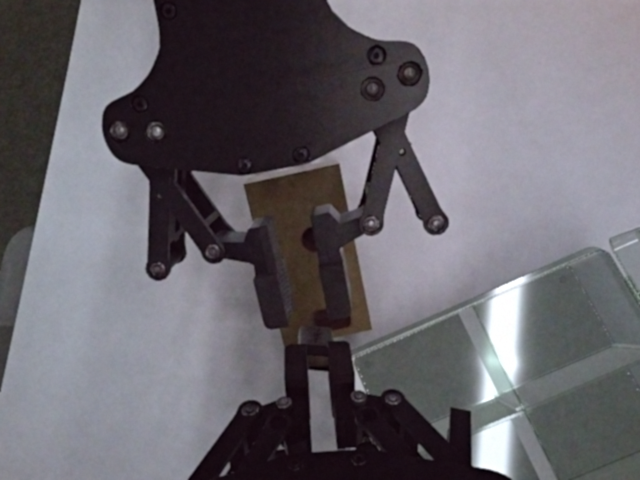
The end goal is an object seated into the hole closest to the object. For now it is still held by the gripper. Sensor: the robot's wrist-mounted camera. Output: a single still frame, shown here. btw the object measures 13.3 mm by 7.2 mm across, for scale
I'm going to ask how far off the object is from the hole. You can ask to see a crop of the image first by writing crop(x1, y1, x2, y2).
crop(210, 250, 360, 400)
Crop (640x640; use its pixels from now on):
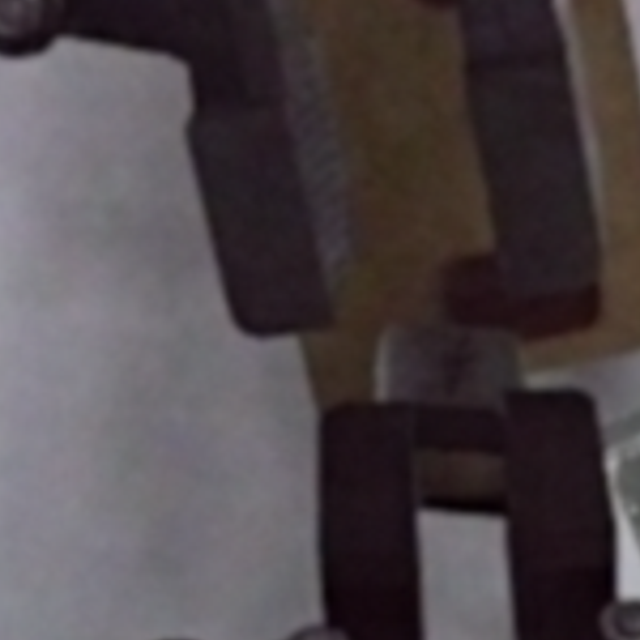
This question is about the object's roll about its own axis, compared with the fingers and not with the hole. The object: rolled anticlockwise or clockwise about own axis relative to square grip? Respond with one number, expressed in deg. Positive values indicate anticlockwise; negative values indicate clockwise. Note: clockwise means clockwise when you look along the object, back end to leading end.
-10
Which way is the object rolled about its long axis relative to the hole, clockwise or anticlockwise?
clockwise
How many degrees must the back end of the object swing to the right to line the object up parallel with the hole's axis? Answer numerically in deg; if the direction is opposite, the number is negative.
0
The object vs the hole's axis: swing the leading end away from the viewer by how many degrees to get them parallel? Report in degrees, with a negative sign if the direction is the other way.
1
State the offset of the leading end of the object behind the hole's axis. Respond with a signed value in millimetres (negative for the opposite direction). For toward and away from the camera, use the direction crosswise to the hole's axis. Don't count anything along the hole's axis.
-9
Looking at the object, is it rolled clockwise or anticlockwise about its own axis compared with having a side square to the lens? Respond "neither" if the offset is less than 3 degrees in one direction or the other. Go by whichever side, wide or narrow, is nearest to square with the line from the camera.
clockwise
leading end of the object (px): (449, 360)
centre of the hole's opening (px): (520, 295)
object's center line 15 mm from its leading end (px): (457, 439)
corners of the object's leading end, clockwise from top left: (383, 318), (525, 331), (514, 401), (374, 388)
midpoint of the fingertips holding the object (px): (458, 476)
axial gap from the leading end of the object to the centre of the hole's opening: 33 mm
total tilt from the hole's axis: 1 degree
